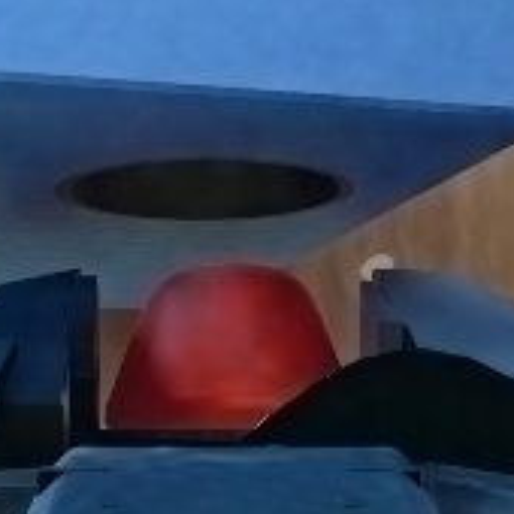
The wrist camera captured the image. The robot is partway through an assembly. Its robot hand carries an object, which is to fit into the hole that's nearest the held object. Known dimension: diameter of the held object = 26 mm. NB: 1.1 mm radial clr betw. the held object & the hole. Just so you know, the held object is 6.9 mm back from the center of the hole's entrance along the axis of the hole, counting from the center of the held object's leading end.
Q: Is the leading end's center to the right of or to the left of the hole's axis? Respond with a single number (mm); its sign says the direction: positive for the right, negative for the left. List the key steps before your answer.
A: Leading end at (230, 271), hole at (204, 192)
Gap along the axis ≈ 6.9 mm
Pushed straight in, it lands at (229, 207)
Its miss has a component of 24.9 px to the right
Scale that way ≈ 9.52 px/mm
Offset = 24.9 / 9.52 = 2.6 mm
So: 2.6
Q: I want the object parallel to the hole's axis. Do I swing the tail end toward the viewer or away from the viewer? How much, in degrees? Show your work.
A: If it were straight, the object would be seen about 80° from end-on
It's seen about 75° from end-on
Its tail end leans 80 - 75 = 5° toward the viewer, so its leading end points away from the viewer
So: 5° away
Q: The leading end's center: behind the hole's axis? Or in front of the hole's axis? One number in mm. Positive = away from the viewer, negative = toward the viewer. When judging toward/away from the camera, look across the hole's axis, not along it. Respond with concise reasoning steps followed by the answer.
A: Leading end at (230, 271), hole at (204, 192)
Gap along the axis ≈ 6.9 mm
Pushed straight in, it lands at (229, 207)
Its miss has a component of 15.4 px away from the viewer
Scale that way ≈ 1.99 px/mm
Offset = 15.4 / 1.99 = 7.7 mm
So: 7.7
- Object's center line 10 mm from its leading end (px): (230, 364)
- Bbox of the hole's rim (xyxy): [67, 160, 341, 219]
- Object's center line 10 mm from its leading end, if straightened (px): (231, 366)
